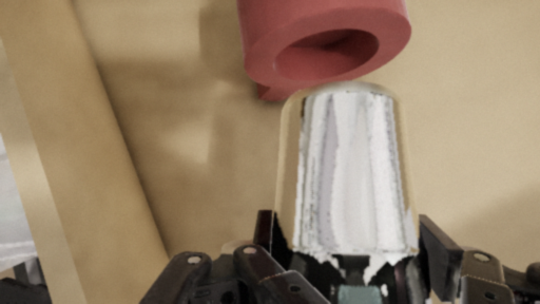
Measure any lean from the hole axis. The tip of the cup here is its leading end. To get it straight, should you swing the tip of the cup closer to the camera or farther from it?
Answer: closer
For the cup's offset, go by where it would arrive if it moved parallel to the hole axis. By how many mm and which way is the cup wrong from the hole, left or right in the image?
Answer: 3.8 mm right
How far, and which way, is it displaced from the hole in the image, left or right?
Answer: 3.8 mm right
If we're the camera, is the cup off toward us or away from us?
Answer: toward us
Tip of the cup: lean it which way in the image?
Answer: Left
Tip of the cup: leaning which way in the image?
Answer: Right
